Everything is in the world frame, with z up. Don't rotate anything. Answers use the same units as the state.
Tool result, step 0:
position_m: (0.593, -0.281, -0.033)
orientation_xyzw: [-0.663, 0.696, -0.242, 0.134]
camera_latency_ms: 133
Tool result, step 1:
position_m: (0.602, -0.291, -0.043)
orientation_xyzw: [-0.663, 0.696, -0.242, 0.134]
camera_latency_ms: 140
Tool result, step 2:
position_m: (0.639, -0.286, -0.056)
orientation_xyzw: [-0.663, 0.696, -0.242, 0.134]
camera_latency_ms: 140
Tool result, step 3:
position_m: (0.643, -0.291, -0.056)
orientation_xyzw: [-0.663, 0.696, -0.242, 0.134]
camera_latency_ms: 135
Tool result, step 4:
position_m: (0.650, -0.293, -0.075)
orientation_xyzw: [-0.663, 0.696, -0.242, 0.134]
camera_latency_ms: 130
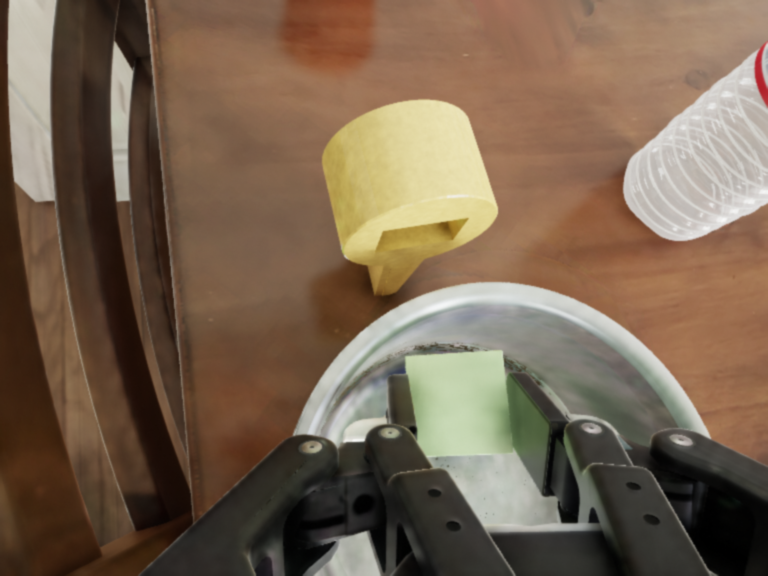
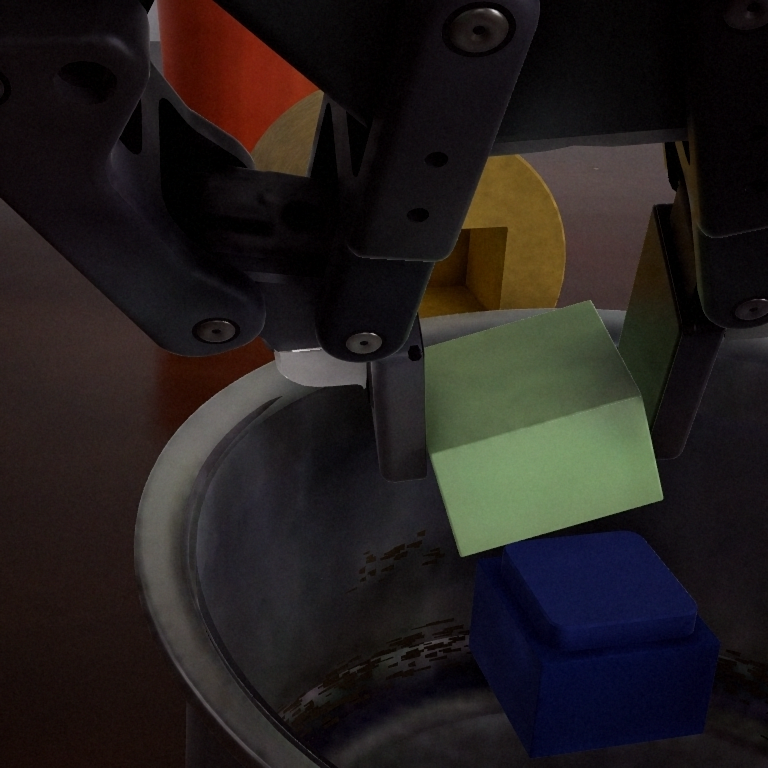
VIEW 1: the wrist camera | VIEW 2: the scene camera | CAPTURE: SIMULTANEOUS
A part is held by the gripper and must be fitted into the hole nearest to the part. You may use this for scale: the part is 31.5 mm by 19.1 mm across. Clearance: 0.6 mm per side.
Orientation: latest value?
[-0.663, 0.696, -0.242, 0.134]

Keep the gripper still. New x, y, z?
(0.650, -0.293, -0.075)
